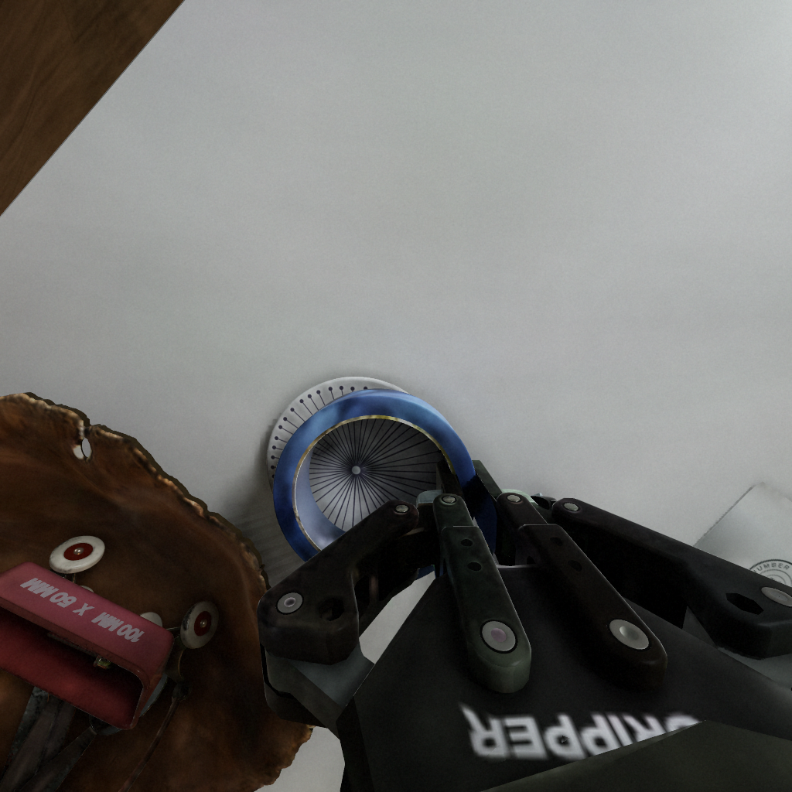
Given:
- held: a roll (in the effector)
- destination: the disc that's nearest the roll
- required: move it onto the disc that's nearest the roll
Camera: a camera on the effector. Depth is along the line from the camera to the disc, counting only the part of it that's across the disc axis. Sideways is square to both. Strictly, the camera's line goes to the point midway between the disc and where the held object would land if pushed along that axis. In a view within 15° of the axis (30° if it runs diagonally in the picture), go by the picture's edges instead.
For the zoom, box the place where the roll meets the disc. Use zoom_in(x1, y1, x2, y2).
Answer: zoom_in(170, 230, 540, 600)
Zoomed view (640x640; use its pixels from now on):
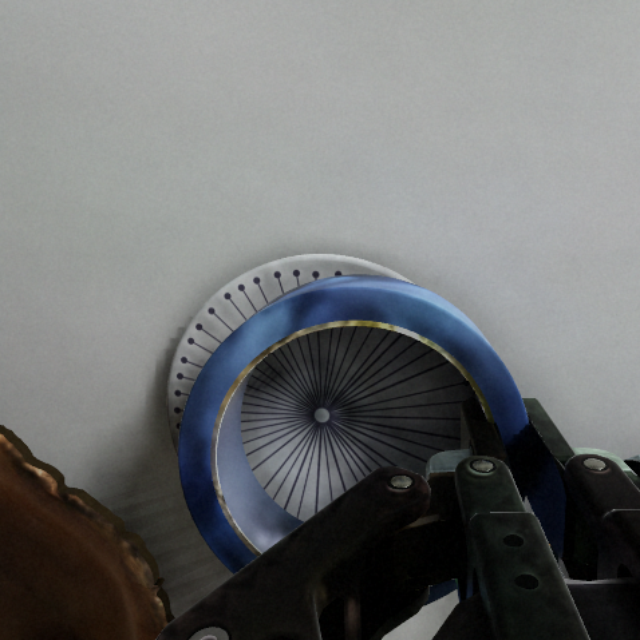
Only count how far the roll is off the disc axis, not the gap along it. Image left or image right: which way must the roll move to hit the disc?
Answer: Image left
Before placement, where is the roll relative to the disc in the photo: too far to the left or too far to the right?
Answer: It's too far to the right.
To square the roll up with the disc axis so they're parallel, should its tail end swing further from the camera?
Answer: Yes
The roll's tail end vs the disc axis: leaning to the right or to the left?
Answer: Right
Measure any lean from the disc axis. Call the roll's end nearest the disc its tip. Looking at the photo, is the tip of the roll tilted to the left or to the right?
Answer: To the left.
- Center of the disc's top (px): (321, 415)
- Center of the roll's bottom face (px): (359, 425)
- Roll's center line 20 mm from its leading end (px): (355, 455)
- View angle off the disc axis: 25°
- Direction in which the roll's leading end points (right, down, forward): [-0.01, -0.15, 0.99]
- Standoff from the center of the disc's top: 4.7 mm
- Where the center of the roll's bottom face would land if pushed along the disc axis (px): (361, 419)
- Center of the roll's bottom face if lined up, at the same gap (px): (318, 421)
